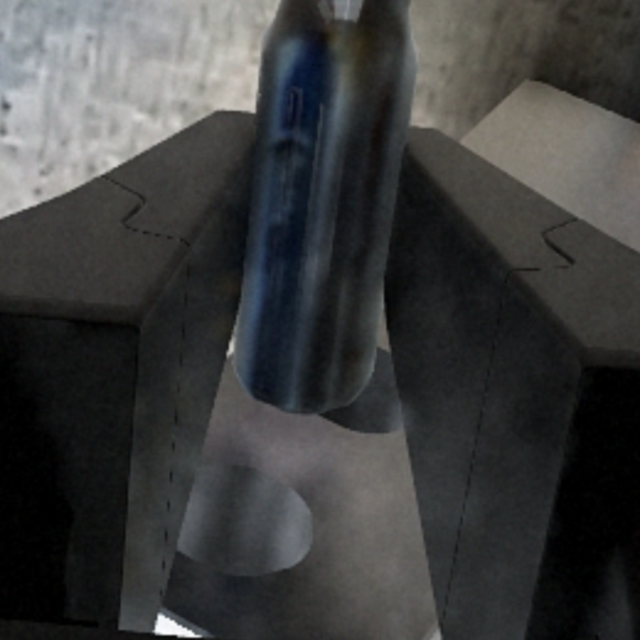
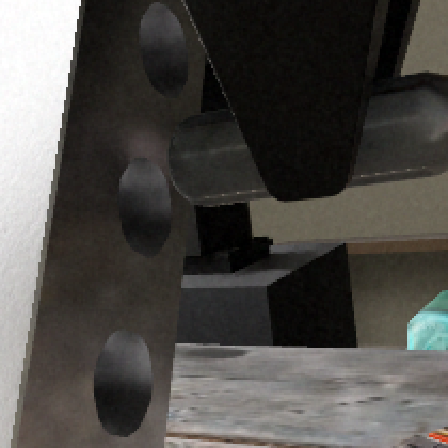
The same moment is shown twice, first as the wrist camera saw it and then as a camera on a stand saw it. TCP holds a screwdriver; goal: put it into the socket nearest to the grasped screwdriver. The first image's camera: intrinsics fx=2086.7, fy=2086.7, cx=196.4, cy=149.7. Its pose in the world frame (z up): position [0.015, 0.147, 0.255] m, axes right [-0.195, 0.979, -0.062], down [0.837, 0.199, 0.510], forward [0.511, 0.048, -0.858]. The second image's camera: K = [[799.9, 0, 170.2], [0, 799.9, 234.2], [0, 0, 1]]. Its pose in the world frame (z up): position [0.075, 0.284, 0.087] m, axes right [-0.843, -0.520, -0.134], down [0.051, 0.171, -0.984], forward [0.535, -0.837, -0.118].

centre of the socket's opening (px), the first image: (359, 385)
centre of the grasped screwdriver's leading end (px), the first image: (297, 388)
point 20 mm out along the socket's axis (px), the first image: (403, 231)
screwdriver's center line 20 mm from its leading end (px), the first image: (318, 226)
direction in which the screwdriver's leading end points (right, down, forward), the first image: [-0.08, 0.85, 0.52]
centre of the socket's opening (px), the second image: (146, 207)
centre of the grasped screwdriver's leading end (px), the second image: (178, 162)
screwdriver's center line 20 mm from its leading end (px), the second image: (296, 147)
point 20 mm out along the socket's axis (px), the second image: (261, 197)
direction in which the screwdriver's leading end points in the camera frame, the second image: [-0.90, 0.08, 0.43]
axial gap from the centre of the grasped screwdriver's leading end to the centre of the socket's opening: 2.7 mm
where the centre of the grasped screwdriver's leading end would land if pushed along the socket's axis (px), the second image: (164, 164)
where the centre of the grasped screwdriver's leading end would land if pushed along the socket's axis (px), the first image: (292, 408)
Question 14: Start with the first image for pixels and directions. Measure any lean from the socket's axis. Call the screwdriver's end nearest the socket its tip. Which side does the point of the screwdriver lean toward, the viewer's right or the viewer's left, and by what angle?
The viewer's right, 6°
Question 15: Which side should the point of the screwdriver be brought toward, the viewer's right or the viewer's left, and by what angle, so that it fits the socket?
The viewer's left, 6°
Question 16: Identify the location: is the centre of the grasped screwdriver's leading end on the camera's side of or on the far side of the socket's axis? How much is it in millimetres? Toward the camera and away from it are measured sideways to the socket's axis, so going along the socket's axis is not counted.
7.1 mm to the camera's side
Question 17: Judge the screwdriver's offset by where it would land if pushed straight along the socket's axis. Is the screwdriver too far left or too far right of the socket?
left
